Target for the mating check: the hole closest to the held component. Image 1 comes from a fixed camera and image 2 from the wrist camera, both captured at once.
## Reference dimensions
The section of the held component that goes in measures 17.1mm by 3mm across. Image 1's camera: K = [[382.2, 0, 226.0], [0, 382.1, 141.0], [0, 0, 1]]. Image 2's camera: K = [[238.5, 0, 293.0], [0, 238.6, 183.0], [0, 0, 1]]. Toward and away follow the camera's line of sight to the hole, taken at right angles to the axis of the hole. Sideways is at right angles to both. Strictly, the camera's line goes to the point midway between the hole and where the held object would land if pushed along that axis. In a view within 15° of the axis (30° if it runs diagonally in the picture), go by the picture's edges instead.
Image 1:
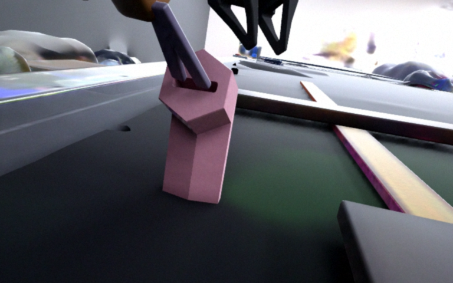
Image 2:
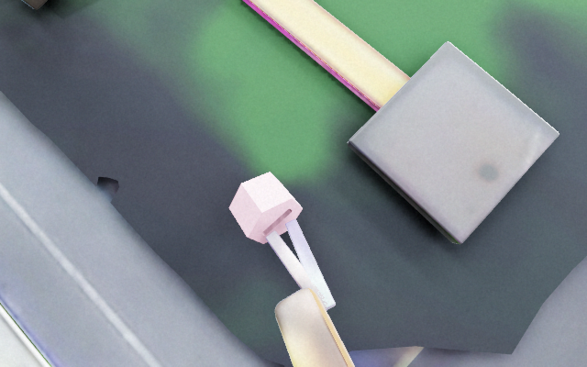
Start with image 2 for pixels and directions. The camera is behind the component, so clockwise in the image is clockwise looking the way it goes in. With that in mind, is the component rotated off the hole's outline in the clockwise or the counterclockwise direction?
It's rotated off in the clockwise direction.
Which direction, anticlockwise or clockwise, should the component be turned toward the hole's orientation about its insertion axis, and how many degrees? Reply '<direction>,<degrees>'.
anticlockwise,11
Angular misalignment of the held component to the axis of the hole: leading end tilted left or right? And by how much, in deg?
right, 8 degrees
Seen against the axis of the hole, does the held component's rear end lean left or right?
left
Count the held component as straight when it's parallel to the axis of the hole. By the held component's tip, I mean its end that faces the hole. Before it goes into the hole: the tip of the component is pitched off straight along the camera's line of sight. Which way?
Away from the lens
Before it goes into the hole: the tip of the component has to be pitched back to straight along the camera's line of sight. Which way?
Toward the lens
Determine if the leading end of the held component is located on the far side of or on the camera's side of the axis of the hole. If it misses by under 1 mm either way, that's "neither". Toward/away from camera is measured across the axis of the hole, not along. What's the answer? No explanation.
neither
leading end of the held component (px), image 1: (192, 82)
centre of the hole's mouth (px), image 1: (194, 84)
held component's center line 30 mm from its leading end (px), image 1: (164, 30)
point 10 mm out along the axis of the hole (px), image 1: (188, 74)
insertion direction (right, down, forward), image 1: [0.15, 0.24, 0.96]
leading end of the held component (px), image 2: (280, 227)
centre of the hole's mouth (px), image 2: (276, 222)
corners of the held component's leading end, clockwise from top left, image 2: (264, 234), (295, 217), (296, 220), (266, 237)
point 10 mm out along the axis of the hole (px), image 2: (288, 237)
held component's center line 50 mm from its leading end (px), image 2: (333, 335)
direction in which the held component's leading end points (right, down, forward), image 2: [-0.40, -0.61, 0.68]
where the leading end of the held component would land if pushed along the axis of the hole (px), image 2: (277, 222)
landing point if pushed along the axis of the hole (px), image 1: (194, 85)
